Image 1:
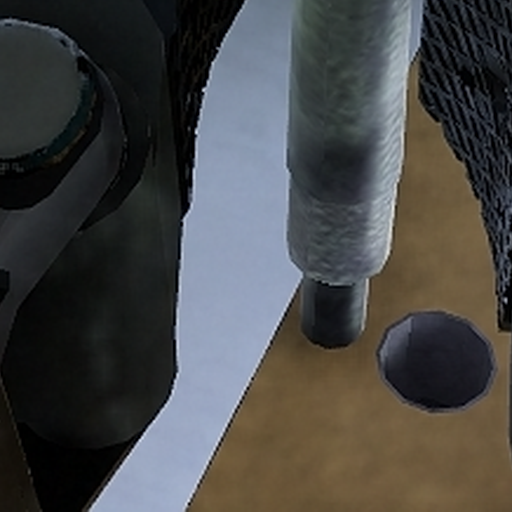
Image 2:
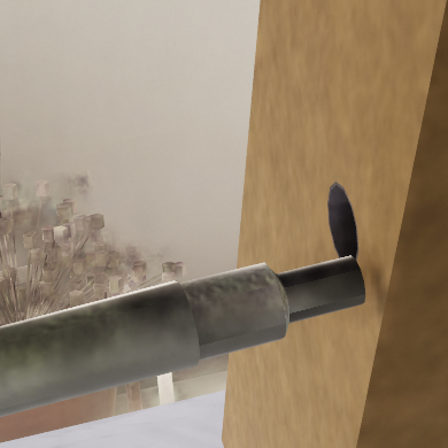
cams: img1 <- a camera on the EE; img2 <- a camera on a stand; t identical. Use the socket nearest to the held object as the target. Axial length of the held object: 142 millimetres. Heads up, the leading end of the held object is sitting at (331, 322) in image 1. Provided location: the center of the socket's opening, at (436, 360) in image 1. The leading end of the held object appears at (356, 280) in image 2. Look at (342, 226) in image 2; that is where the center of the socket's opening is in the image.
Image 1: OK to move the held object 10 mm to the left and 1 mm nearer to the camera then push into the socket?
Not yet. That move goes the wrong way. Swing the held object's rear end 2.7° nearer to the camera, pivoting on its leading end. Shift the held object 10 mm to the right and 1 mm nearer to the camera. Then slide it straight in.
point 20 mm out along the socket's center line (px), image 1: (460, 218)
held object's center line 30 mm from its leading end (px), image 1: (350, 82)
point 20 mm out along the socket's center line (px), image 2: (183, 254)
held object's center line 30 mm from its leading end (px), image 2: (104, 343)
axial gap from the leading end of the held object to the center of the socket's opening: 2 mm
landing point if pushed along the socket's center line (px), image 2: (371, 277)
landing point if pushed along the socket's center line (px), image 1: (330, 335)
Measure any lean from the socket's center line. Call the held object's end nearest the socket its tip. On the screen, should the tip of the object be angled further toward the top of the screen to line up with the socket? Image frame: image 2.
No
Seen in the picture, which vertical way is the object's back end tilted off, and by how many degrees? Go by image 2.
Down, 3.0°
